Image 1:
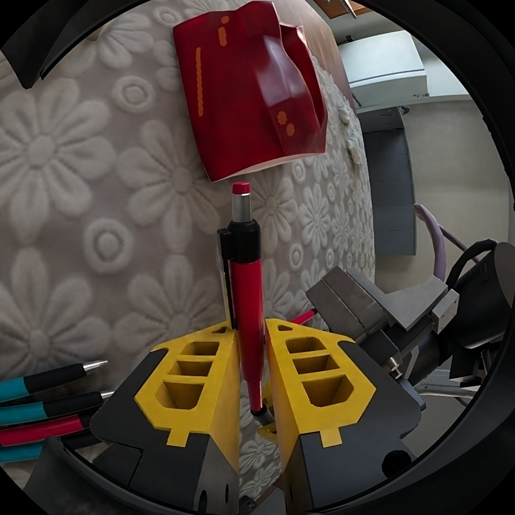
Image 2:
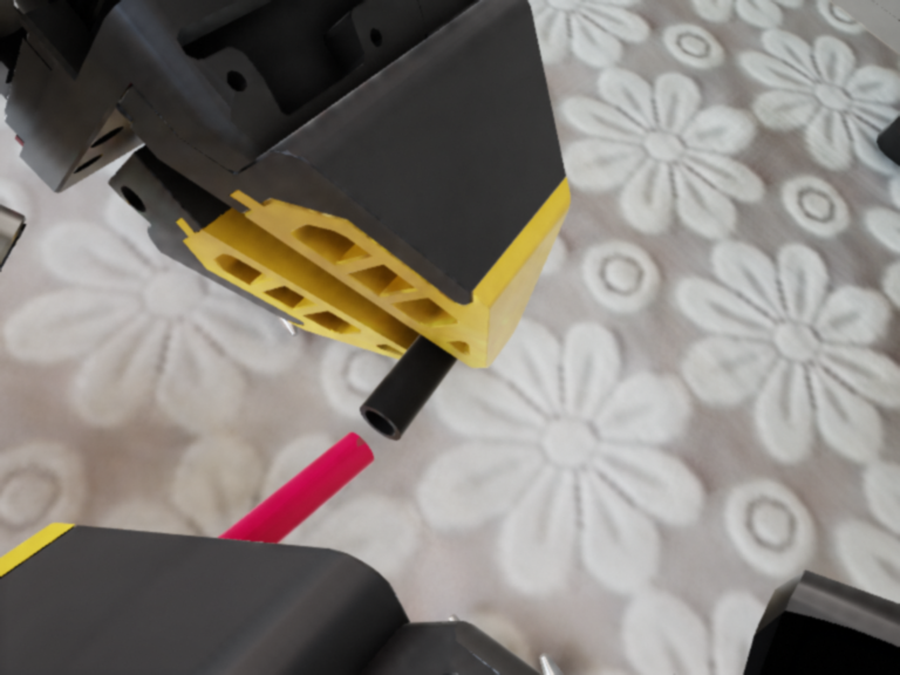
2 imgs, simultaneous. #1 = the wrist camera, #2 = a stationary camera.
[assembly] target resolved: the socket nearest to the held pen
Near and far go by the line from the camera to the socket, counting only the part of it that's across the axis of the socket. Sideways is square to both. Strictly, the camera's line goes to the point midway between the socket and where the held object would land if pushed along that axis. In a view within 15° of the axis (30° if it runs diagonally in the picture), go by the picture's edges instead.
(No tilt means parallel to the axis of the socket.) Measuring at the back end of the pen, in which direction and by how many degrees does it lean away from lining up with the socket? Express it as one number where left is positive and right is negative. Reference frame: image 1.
-13°
